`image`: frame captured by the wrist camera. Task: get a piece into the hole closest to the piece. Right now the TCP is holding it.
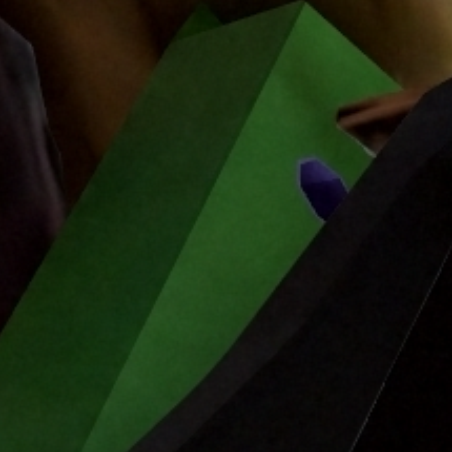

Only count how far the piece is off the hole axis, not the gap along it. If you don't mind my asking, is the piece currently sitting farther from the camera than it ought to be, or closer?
farther

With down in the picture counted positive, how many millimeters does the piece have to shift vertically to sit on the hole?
5.3 mm
